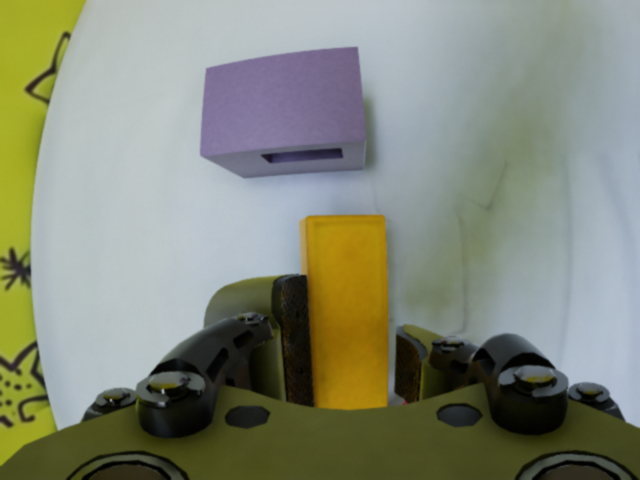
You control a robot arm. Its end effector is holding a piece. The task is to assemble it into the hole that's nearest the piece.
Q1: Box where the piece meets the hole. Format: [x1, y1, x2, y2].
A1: [120, 70, 500, 450]
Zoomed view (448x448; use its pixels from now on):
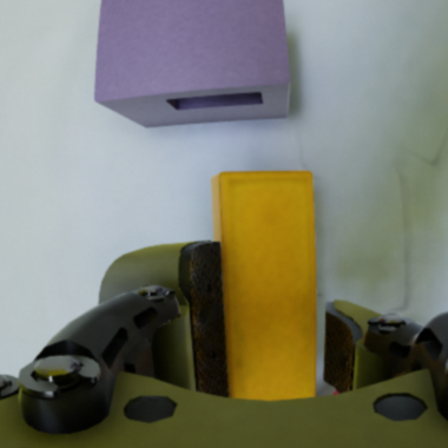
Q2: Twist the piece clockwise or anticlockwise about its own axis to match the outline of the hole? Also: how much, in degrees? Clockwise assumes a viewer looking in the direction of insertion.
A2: 22.8° anticlockwise
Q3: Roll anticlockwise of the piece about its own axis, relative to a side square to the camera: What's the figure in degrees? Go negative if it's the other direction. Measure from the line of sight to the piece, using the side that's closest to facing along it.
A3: -20.0
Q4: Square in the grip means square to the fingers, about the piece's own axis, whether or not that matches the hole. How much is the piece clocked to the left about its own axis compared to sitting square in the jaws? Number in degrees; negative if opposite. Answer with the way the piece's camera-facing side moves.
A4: -22.1
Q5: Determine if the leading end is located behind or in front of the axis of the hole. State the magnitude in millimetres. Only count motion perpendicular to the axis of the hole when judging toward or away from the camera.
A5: 10.6 mm in front
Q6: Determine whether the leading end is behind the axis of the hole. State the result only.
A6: No
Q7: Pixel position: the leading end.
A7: (261, 172)
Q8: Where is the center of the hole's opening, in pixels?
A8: (215, 101)
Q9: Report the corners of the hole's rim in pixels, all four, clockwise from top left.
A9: (164, 99), (261, 91), (263, 103), (177, 110)
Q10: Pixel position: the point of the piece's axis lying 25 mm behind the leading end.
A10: (265, 254)
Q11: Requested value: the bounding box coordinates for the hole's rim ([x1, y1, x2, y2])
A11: [164, 91, 263, 110]
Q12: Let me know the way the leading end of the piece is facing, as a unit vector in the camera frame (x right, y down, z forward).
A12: [-0.04, -1.00, 0.01]
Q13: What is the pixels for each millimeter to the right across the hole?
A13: 2.9
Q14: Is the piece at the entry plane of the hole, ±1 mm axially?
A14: No
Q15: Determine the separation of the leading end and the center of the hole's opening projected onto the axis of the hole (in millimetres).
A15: 25.7
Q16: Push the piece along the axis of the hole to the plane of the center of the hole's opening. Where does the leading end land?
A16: (257, 90)
